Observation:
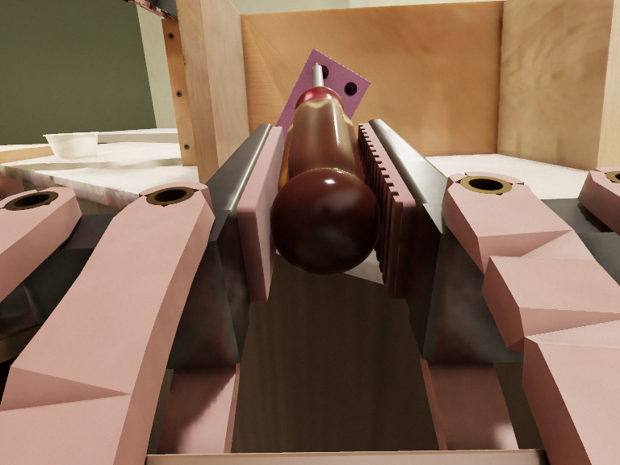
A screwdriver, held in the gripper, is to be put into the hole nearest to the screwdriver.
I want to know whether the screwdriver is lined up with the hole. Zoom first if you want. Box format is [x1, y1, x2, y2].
[270, 20, 370, 120]
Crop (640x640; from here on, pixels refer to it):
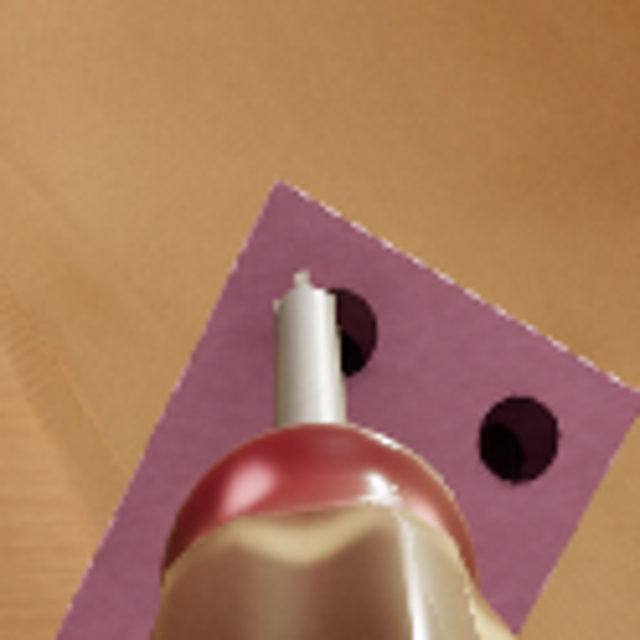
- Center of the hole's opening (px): [336, 333]
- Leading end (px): [304, 300]
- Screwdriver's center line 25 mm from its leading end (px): [306, 348]
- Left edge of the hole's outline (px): [294, 333]
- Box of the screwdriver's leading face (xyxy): [270, 264, 337, 336]
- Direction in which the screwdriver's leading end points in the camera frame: [0.01, -0.56, 0.83]
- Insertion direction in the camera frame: [0.01, -0.31, 0.95]
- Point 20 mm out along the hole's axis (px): [341, 310]

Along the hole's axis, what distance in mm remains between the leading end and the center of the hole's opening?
Hard to tell when looking along the axis: probably 0 to 25 mm. A side view would help.
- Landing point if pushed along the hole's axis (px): [302, 317]
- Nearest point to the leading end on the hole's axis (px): [339, 317]

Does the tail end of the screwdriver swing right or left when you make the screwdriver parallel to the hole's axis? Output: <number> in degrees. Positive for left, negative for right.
0

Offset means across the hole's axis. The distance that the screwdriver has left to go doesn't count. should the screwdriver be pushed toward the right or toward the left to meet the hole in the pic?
toward the right

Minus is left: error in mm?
-4 mm

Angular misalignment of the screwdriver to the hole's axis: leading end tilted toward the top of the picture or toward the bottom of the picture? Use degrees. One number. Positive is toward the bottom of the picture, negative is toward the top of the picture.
-16

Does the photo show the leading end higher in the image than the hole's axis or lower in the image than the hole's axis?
Higher

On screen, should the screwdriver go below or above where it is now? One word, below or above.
below
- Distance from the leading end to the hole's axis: 4 mm
